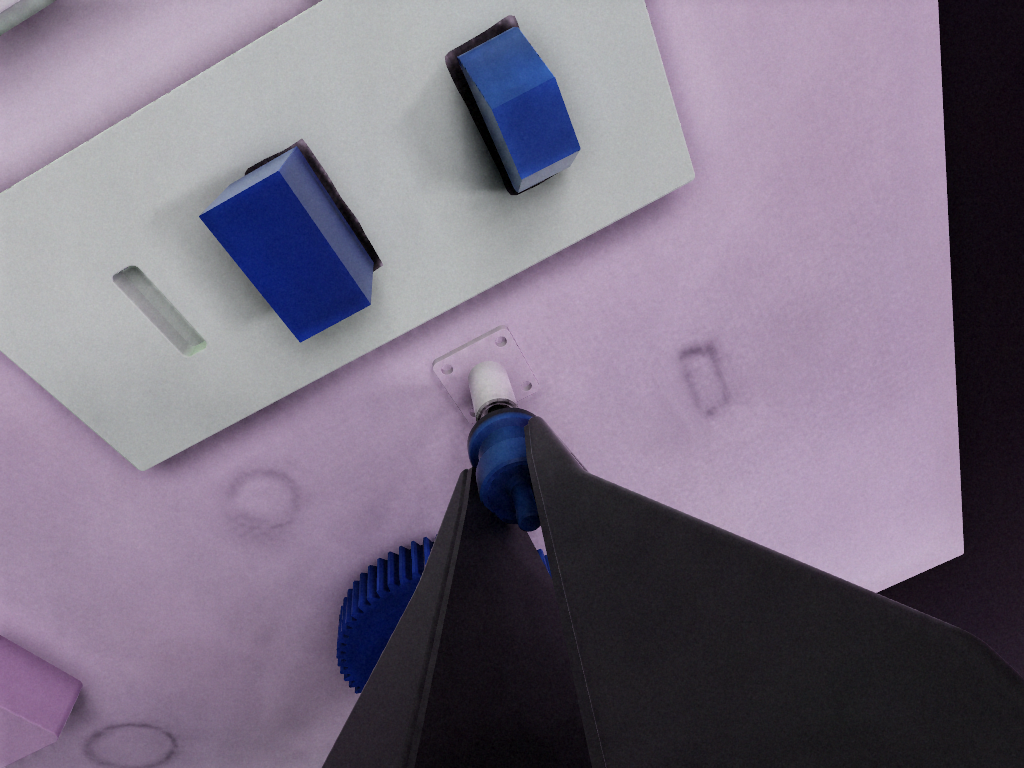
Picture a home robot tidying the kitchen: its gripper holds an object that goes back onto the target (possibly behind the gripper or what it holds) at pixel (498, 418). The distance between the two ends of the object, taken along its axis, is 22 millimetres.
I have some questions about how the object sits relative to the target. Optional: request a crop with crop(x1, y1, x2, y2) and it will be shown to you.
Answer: crop(350, 310, 600, 560)
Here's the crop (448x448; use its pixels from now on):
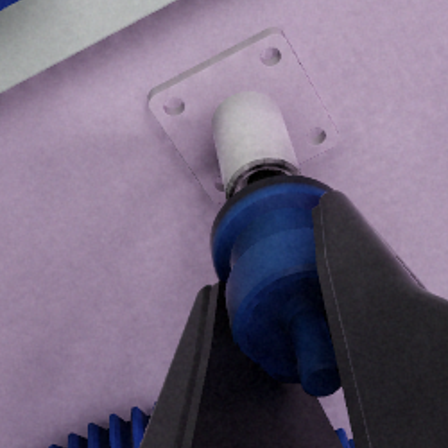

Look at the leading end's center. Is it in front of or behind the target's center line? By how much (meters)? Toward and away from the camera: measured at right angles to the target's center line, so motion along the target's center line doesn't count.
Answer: 0.000 m

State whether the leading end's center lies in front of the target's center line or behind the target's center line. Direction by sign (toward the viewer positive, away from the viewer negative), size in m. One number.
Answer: 0.000

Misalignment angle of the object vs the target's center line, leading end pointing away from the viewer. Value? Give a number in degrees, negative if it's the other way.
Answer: 3.0

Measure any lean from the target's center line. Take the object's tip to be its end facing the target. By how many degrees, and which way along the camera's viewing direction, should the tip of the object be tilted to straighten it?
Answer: 3.0° toward the camera

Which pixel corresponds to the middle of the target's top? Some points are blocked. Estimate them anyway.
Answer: (266, 194)

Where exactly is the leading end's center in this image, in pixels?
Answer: (281, 234)

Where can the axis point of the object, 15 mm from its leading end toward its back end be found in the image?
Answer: (308, 329)

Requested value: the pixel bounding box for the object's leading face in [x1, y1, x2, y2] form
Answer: [209, 172, 351, 293]

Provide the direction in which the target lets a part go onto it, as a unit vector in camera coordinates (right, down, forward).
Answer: [-0.17, -0.51, 0.84]

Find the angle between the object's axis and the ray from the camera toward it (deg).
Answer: 34.7

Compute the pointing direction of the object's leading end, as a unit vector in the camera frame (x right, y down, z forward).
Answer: [-0.16, -0.47, 0.87]

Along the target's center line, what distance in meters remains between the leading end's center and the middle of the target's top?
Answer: 0.007 m

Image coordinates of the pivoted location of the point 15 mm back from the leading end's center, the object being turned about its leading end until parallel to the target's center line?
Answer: (309, 335)

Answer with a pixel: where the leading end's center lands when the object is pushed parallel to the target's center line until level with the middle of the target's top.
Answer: (270, 195)

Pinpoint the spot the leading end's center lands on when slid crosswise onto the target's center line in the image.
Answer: (277, 234)
